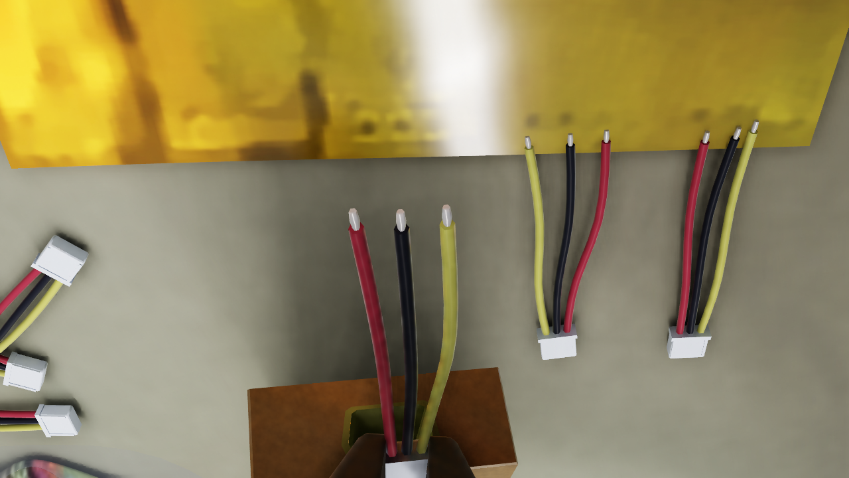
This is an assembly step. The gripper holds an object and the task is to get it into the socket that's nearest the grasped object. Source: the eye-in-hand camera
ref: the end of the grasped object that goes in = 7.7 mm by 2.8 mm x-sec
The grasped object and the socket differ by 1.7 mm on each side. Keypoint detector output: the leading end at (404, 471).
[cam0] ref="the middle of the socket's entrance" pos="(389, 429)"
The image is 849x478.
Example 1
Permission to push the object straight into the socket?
No. Tilt the object's rear end 4° right and 4° toward the camera, pivoting on its leading end. Move the object 3 mm left and 5 mm away from the camera. Then slide it straight in.
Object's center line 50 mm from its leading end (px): (427, 232)
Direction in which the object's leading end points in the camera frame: [-0.06, 0.61, 0.79]
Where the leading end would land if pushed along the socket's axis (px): (404, 472)
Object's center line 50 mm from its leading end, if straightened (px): (457, 274)
